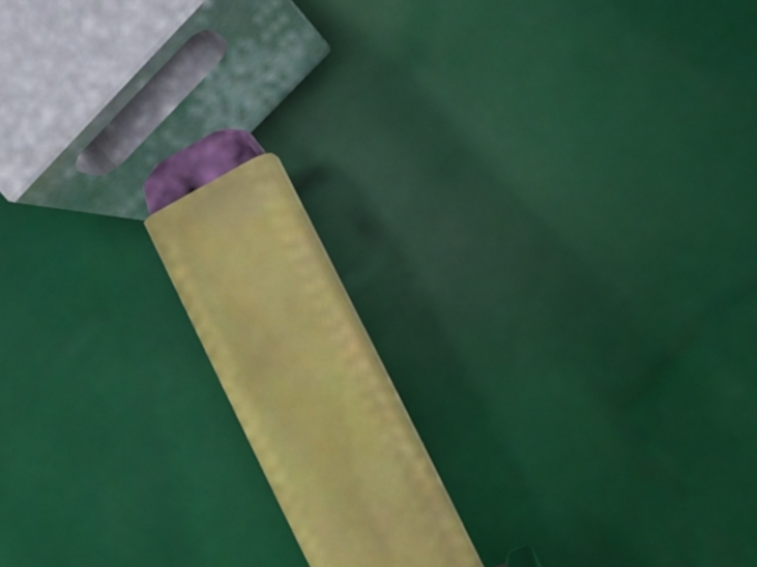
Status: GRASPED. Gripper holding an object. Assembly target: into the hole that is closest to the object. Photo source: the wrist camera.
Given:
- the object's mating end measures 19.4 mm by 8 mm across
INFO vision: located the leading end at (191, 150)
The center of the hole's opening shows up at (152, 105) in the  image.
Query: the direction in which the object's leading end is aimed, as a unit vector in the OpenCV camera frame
[-0.44, -0.89, 0.06]

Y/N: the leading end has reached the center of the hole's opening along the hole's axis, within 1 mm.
No

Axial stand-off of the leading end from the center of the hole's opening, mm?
7.3 mm

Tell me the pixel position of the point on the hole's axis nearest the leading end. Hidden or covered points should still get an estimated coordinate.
(190, 146)

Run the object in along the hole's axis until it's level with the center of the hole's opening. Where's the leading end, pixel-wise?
(154, 110)

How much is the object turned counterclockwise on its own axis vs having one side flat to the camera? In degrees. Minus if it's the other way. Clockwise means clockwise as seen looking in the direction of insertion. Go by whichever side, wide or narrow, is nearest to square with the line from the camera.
11

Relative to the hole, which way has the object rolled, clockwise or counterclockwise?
Clockwise

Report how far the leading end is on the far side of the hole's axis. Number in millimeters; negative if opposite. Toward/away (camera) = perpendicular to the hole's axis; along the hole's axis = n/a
1.7

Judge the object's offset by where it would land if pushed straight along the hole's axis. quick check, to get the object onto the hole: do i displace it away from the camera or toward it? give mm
toward the camera, 1.7 mm

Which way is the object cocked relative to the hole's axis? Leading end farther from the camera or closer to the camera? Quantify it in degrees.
2 deg farther

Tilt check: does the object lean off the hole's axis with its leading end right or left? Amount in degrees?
16 deg right

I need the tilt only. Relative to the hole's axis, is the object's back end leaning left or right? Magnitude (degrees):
16 deg left
